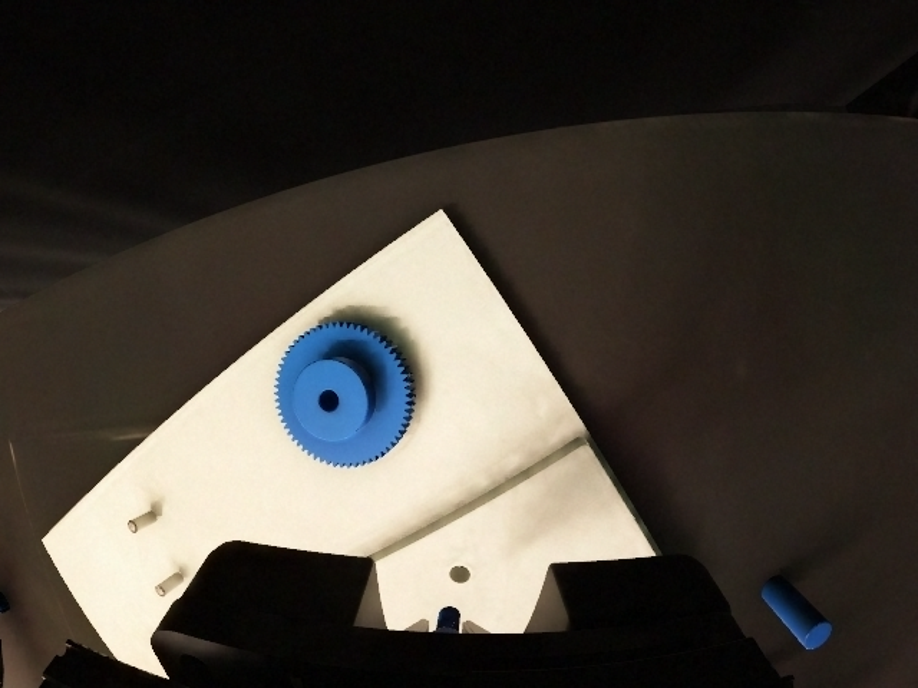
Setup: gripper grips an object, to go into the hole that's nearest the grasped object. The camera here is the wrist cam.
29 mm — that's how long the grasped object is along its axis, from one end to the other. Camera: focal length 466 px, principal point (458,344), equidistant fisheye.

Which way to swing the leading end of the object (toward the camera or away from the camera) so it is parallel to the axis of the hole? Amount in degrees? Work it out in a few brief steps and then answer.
If it were straight, the object would be seen about 36° from end-on
It's seen about 29° from end-on
Its tail end leans 36 - 29 = 7° toward the camera, so its leading end points away from the camera
Answer: Toward, 7°

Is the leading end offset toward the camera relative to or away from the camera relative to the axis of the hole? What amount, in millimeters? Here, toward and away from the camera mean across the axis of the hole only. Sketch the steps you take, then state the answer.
Leading end at (449,614), hole at (459,574)
Gap along the axis ≈ 28.9 mm
Pushed straight in, it lands at (458,577)
Its miss has a component of 3.2 px away from the camera
Scale that way ≈ 1.92 px/mm
Offset = 3.2 / 1.92 = 1.7 mm
Answer: Away, 1.7 mm
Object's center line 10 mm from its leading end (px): (447,627)
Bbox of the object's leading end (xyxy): [438, 605, 460, 623]
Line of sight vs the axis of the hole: 31°
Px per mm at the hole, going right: 2.3
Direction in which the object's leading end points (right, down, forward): [0.04, 0.08, 1.00]
